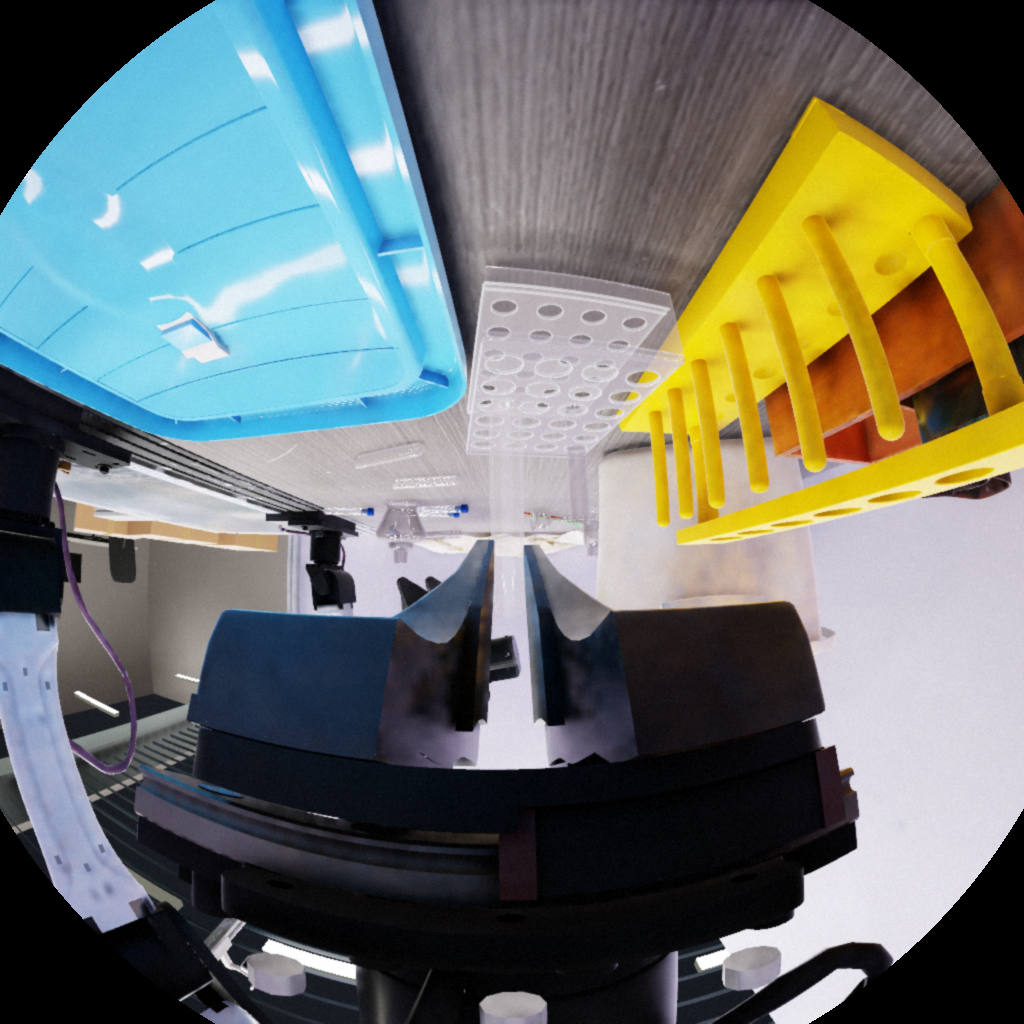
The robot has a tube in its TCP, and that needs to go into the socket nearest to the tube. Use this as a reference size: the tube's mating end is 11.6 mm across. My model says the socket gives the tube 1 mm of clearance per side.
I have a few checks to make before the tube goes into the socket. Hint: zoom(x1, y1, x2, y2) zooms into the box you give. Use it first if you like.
zoom(390, 320, 620, 550)
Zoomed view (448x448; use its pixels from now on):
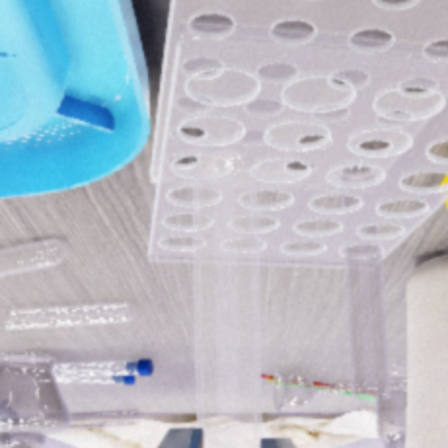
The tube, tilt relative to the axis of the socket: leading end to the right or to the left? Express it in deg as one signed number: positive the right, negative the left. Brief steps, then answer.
Leading end at [224, 149]
50 mm back along its center line: [229, 423]
If it were straight, that would be at [225, 426]
The difference has a component of 4.1 px to the right
At about 5.73 px/mm, that's 4.1 / 5.73 = 0.7 mm
Its rear end leans asin(0.7 / 50) = 1° that way, so its leading end points to the left
Answer: -1
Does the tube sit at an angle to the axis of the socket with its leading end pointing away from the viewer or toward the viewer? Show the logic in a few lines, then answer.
If it were straight, the tube would be seen about 65° from end-on
It's seen about 79° from end-on
Its rear end leans 79 - 65 = 14° away from the viewer, so its leading end points toward the viewer
Answer: Toward
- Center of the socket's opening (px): [222, 88]
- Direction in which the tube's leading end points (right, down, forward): [-0.02, -0.99, -0.10]
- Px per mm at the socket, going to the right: 5.3
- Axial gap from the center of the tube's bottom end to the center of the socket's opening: 13.7 mm
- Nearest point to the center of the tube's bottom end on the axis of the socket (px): [222, 153]
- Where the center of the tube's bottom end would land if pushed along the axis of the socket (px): [223, 84]
